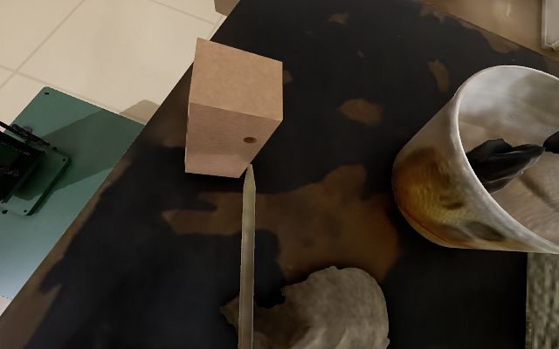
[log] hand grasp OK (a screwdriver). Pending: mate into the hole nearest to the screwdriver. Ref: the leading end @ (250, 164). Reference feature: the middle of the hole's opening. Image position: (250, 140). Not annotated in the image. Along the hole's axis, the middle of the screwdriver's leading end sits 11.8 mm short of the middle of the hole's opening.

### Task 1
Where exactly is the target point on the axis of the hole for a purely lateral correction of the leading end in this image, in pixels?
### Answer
(249, 161)

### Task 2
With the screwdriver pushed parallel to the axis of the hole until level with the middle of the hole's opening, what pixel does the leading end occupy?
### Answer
(250, 144)

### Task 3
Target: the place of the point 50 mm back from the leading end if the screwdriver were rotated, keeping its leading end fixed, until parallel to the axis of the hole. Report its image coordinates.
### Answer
(246, 266)

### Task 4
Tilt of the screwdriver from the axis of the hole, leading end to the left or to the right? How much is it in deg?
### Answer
left, 1 deg

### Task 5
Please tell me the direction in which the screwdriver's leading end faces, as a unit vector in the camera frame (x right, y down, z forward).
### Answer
[-0.02, -0.96, 0.28]

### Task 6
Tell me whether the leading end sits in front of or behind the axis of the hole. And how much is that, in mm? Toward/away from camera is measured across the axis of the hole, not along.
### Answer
behind, 4.6 mm

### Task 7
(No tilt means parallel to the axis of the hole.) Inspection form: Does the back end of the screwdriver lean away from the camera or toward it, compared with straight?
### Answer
The back end leans 2° away from the camera.

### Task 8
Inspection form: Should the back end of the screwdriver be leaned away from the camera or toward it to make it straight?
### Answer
The back end should be leaned 2° toward the camera.
